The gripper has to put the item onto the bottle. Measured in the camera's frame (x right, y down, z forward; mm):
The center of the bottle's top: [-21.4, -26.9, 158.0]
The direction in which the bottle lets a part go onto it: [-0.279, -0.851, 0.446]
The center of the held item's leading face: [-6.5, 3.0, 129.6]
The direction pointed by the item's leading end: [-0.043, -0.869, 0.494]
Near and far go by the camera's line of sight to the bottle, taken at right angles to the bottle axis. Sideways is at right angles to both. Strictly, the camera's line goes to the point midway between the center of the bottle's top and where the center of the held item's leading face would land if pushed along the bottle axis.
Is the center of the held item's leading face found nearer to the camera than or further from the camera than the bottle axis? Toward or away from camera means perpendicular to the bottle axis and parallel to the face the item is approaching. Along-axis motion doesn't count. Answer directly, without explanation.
Nearer
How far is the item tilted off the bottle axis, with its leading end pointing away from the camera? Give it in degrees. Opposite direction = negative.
3
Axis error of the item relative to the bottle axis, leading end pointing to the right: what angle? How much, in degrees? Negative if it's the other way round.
14
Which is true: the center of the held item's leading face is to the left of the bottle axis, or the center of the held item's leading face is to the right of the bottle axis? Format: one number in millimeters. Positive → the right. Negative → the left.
4.0
